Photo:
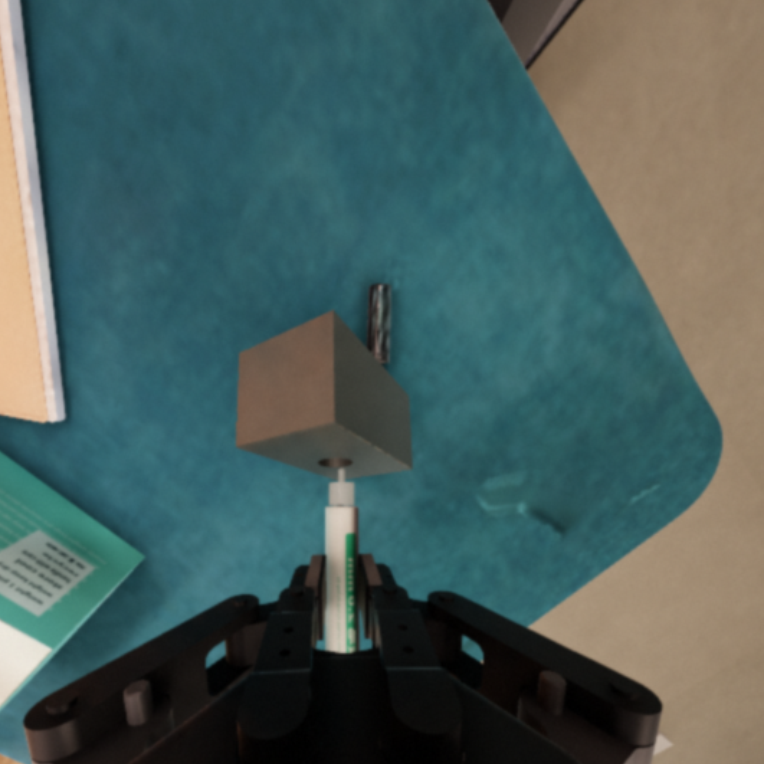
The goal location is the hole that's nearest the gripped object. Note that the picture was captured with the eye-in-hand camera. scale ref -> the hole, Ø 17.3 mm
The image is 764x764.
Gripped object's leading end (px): [341, 467]
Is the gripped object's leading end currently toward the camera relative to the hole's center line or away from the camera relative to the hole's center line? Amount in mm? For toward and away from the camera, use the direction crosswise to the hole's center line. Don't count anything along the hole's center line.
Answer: Unclear from this view: somewhere between 12.0 mm toward and 0.0 mm. A closer look or another angle would help.
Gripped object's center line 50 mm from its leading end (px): [342, 571]
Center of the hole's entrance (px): [335, 462]
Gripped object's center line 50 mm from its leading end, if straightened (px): [343, 572]
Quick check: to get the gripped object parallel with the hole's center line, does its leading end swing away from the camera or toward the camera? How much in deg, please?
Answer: Away, 6°
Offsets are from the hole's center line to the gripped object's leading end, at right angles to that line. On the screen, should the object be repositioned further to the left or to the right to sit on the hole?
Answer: It should be repositioned further to the left.
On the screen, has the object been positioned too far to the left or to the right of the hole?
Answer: It has been positioned too far to the right.
